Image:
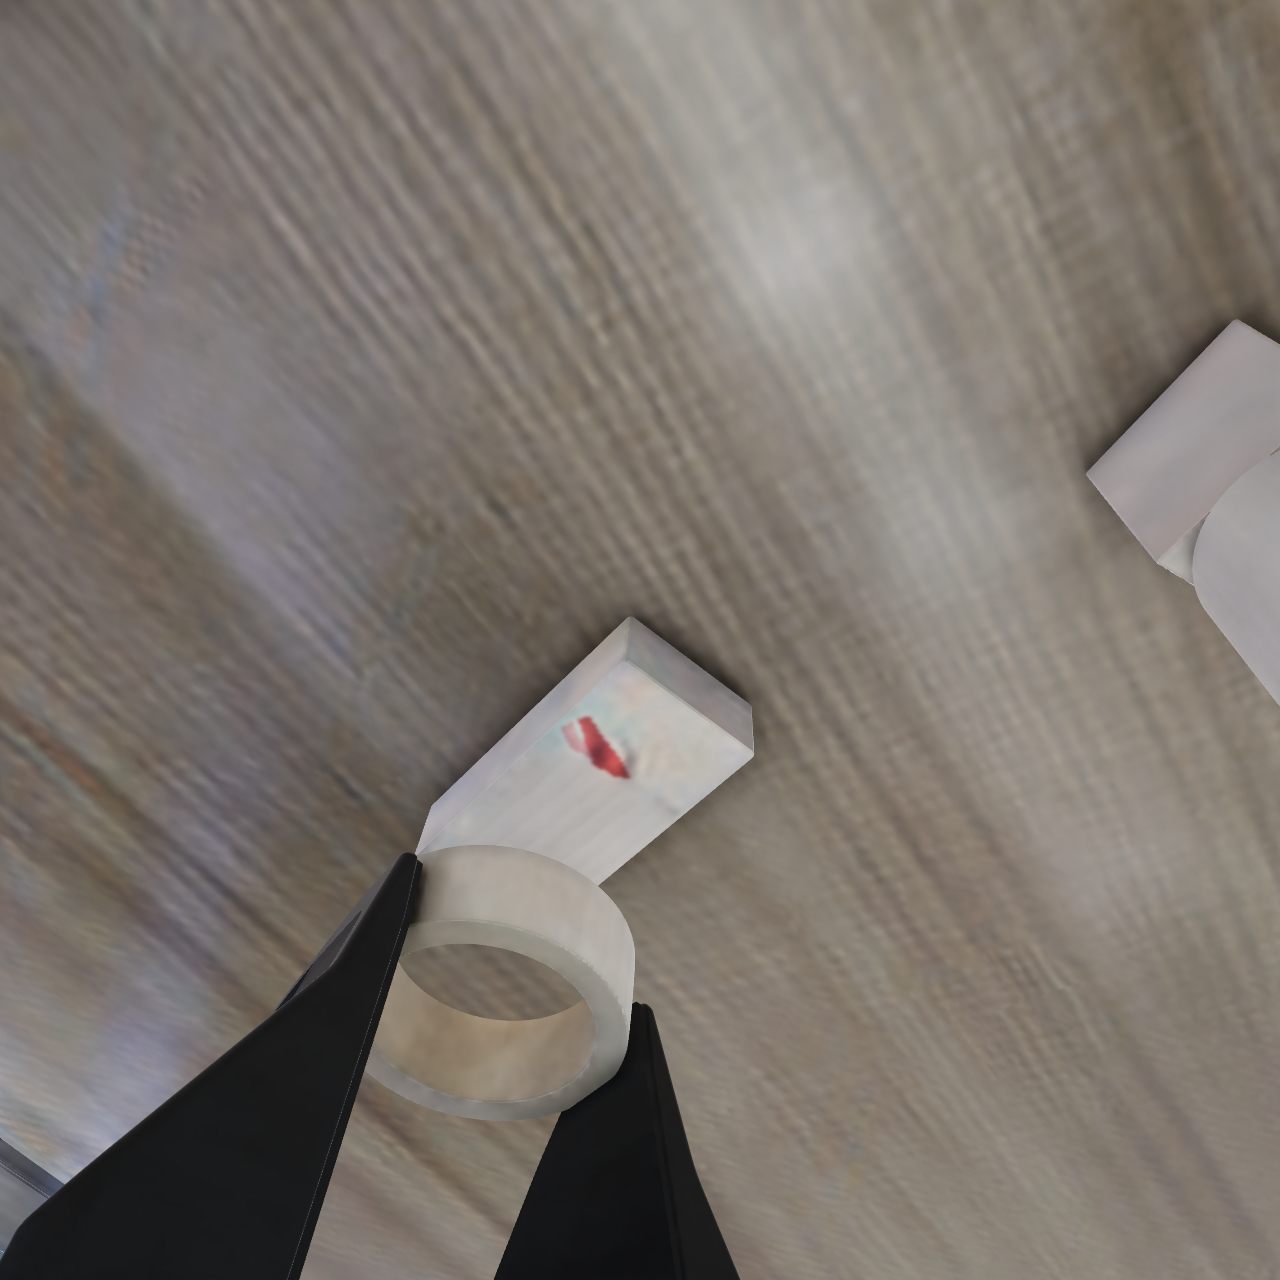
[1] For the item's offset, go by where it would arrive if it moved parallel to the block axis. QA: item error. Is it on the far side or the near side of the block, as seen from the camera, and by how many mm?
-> Far side, 3.4 mm

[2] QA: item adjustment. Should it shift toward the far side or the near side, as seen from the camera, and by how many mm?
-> Near side, 3.4 mm

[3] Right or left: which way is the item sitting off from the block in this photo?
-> left

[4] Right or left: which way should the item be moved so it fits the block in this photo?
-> right

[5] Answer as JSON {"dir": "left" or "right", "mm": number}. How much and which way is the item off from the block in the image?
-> {"dir": "left", "mm": 7.3}
